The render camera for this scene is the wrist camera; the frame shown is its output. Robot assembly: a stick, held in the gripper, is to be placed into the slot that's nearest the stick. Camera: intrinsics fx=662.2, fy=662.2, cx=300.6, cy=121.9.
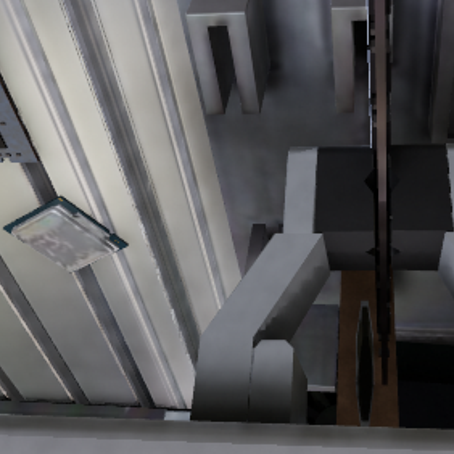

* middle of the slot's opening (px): (364,359)
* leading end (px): (383,327)
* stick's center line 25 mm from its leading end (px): (382,274)
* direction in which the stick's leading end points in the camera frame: [0.09, 0.70, 0.71]
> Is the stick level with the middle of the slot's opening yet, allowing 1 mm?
no
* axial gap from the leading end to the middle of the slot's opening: 0.5 cm
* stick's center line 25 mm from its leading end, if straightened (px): (383,268)
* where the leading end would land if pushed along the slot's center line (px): (383,336)
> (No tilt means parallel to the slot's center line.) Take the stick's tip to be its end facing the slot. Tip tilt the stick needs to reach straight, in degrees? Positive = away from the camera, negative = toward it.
-3°
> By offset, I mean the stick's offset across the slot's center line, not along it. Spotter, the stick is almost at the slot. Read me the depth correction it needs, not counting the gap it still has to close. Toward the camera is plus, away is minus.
+7 mm
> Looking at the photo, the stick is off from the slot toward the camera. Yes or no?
No
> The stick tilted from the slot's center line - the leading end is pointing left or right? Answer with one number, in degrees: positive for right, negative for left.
+1
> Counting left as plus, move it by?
5 mm
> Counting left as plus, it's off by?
-5 mm
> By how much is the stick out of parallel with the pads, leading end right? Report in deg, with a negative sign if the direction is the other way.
0
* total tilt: 4°
